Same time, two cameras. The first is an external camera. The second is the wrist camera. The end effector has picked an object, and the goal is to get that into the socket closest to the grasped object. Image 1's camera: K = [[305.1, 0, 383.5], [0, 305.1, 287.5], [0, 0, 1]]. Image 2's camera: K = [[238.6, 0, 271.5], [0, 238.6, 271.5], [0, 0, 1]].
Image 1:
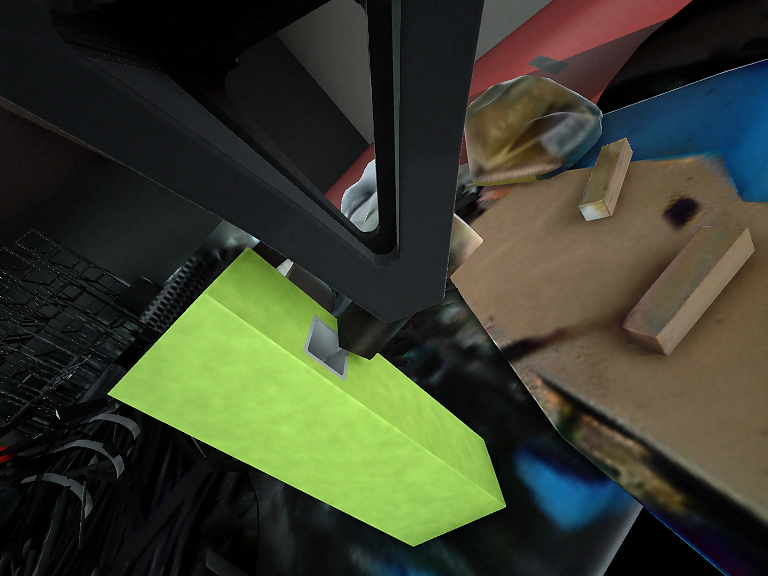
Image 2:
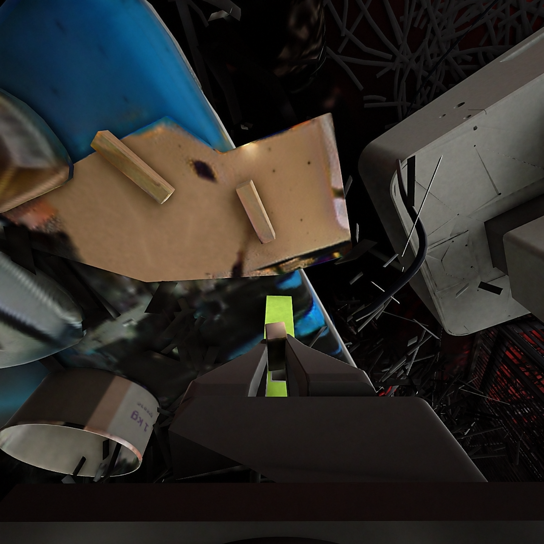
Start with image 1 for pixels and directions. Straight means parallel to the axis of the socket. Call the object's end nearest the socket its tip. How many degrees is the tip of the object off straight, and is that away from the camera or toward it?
3°, away from the camera
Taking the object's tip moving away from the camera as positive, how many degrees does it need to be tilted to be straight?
-3°
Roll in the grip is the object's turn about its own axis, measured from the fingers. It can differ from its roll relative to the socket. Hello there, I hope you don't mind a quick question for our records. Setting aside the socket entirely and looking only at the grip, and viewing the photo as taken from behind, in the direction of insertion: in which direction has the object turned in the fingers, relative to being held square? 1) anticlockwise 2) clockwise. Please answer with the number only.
1
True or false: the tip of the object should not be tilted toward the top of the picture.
False
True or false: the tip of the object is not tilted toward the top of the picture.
True
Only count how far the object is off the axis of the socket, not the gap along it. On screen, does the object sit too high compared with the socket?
No
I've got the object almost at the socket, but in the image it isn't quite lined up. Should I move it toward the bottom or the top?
top
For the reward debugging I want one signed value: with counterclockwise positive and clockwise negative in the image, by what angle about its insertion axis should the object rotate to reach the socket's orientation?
-9°
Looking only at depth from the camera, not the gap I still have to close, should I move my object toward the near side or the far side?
Toward the near side.
